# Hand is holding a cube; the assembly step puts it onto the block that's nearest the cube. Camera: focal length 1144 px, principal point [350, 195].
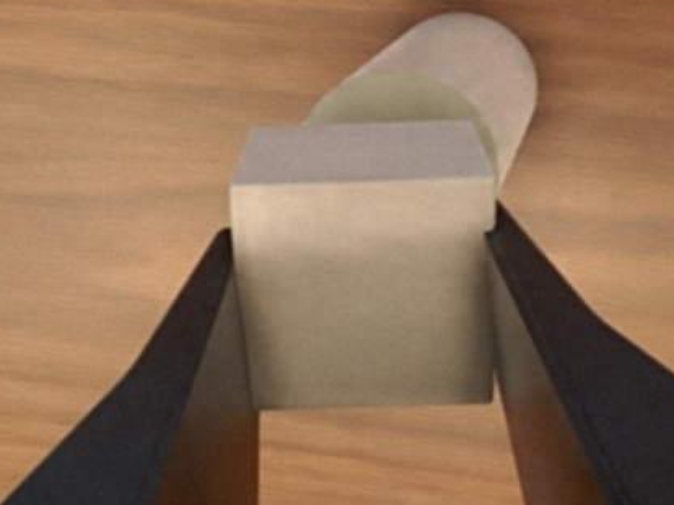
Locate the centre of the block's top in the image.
[395, 172]
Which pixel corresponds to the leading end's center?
[363, 221]
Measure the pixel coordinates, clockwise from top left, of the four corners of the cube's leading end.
[249, 125], [472, 118], [471, 313], [260, 319]
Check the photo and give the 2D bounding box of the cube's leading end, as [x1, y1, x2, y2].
[249, 118, 472, 319]
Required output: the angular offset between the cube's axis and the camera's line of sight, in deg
19
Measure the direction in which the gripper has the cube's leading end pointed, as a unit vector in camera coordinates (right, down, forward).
[0.00, -0.30, 0.95]
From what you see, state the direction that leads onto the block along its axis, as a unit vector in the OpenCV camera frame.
[0.07, -0.30, 0.95]
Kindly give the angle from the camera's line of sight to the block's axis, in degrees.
16
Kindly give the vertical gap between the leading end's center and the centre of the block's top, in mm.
15.3
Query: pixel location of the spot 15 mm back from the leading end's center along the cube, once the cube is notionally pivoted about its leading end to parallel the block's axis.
[356, 259]
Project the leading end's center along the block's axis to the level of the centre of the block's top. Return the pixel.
[369, 189]
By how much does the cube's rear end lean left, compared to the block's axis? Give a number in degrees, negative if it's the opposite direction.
-4
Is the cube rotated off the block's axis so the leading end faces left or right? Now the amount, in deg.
4° left
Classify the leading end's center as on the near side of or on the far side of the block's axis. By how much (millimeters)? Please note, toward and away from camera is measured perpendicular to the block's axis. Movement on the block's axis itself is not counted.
3.2 mm to the far side
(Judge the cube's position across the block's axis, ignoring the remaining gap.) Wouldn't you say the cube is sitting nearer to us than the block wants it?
No
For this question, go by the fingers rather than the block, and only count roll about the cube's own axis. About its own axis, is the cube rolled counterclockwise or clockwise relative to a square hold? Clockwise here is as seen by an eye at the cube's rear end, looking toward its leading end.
Clockwise
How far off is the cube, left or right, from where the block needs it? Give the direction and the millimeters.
3.6 mm left
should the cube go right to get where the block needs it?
yes
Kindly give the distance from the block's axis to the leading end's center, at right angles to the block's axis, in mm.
4.8
